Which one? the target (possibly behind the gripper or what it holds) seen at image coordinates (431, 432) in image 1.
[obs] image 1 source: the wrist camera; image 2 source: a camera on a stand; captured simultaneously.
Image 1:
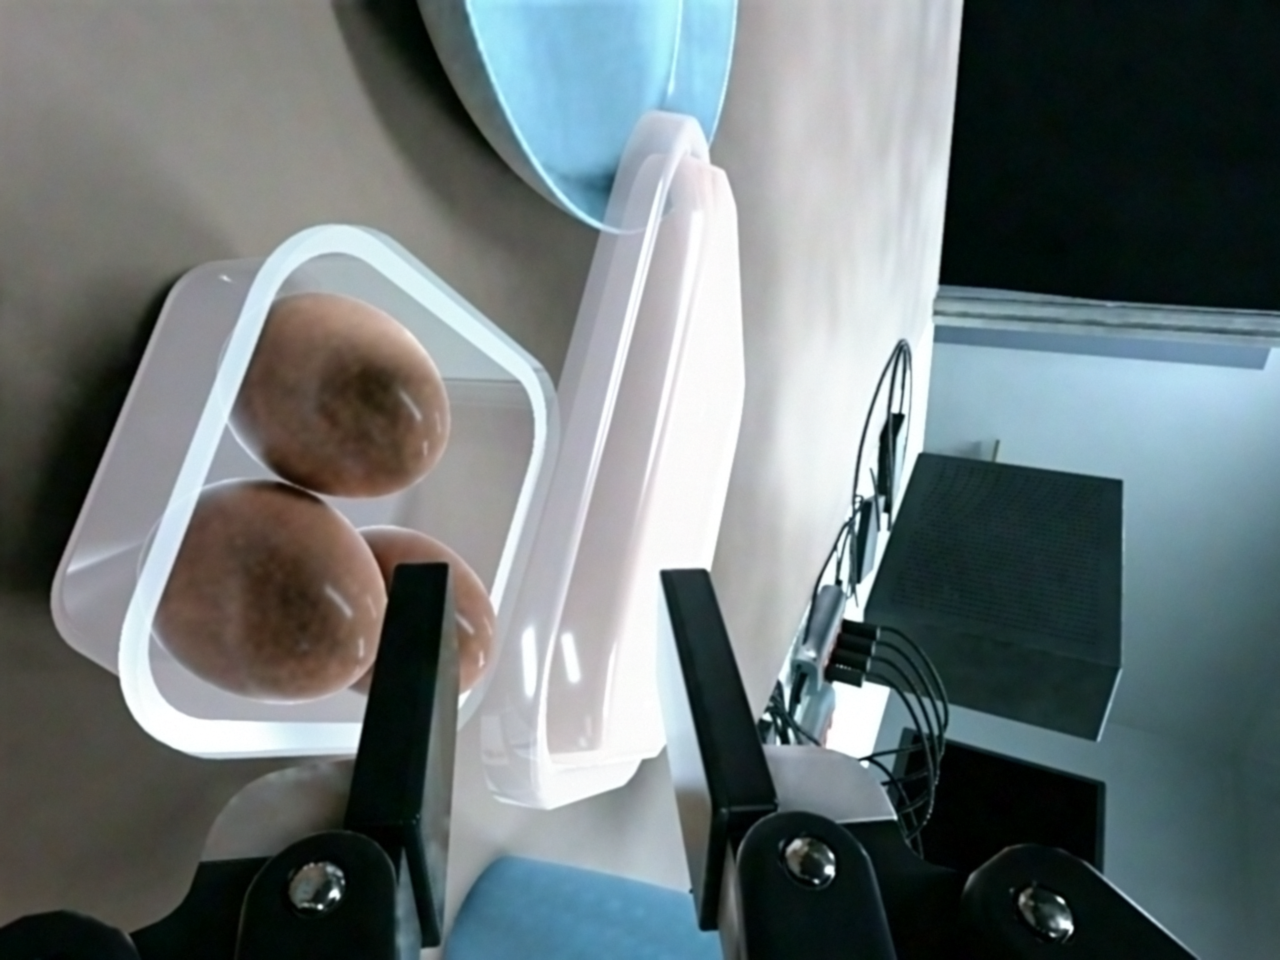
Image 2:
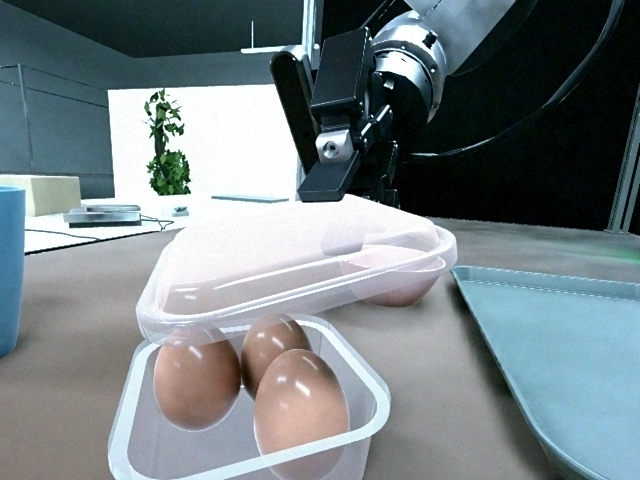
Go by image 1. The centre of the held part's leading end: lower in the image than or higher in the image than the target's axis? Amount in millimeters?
4.9 mm lower
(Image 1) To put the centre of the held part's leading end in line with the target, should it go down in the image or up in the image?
up
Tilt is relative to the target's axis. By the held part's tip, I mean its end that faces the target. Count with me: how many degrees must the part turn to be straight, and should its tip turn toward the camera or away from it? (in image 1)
13 degrees, away from the camera.
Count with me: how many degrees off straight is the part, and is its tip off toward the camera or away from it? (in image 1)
13 degrees, toward the camera.
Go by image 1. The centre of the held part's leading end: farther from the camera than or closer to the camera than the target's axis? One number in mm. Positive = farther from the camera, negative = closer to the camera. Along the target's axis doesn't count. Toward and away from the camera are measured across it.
2.5
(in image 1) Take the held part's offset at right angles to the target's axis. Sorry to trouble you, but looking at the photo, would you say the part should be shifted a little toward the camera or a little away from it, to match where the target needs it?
toward
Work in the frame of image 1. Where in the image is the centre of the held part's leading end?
(630, 494)
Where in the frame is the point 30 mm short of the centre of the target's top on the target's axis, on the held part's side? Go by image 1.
(560, 454)
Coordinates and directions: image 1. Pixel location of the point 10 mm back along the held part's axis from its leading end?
(685, 504)
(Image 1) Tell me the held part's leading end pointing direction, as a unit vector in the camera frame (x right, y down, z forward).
[-0.97, -0.17, 0.20]
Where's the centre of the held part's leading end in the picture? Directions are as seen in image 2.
(291, 252)
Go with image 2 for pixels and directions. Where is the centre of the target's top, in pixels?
(298, 354)
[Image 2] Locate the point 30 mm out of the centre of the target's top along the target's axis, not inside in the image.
(301, 288)
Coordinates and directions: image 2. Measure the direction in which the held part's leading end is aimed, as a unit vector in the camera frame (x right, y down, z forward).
[0.14, 0.94, 0.31]
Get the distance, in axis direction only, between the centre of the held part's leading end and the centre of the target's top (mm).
44.1
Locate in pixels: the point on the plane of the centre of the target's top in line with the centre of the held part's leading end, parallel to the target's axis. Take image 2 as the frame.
(288, 350)
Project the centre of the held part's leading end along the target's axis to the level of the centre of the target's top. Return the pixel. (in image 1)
(434, 458)
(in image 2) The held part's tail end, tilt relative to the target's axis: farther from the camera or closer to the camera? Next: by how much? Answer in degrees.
7 degrees closer
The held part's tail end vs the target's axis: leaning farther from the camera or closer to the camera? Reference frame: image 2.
closer
